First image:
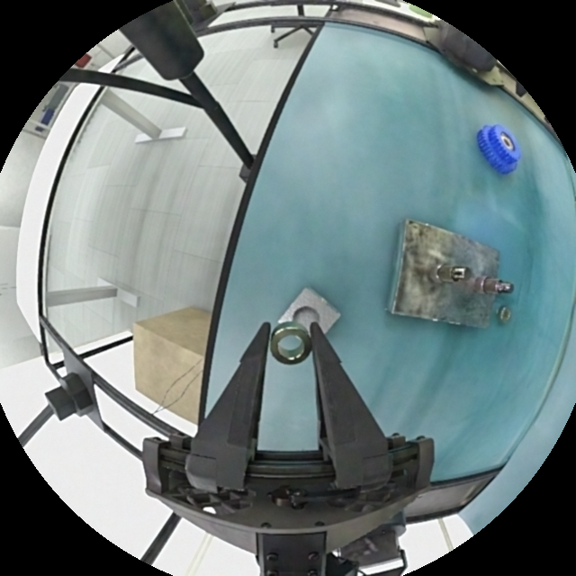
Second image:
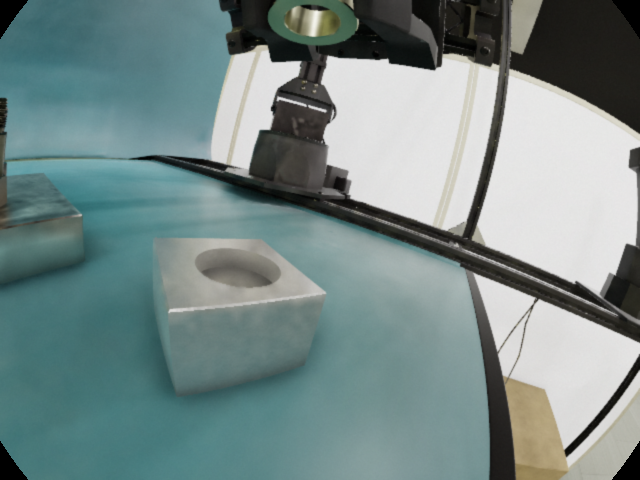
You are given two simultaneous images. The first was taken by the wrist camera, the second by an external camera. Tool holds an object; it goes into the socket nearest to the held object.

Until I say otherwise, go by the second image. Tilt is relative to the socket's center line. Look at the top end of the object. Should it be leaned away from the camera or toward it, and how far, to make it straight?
Toward the camera, 9 degrees

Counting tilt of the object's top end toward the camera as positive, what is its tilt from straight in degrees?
-9°

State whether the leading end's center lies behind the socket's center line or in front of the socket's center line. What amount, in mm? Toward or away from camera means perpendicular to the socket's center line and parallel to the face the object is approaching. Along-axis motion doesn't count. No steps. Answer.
in front, 6 mm

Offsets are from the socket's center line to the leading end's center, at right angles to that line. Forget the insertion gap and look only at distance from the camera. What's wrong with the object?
Too close to the camera.

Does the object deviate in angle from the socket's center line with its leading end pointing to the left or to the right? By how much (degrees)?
right, 6 degrees

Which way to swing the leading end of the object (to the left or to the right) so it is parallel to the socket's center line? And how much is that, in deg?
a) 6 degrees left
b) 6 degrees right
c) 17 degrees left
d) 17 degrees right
a

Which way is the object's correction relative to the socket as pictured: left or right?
Left

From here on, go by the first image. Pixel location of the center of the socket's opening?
[305, 319]

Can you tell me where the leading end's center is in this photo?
[290, 339]

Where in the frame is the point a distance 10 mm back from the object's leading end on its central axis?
[290, 345]

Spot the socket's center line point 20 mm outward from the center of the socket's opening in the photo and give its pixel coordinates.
[304, 324]

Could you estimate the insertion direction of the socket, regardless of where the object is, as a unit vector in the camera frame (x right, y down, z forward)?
[0.13, -0.07, 0.99]

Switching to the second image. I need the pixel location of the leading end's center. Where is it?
[312, 22]

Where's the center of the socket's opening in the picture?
[238, 265]

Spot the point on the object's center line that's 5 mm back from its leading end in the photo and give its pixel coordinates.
[314, 10]

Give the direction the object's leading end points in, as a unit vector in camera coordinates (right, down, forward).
[-0.10, 0.98, 0.14]

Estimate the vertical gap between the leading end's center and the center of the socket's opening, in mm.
74 mm

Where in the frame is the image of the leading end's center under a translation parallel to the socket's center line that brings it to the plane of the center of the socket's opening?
[250, 276]

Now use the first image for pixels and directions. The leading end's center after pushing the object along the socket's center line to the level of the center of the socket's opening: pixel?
[299, 315]
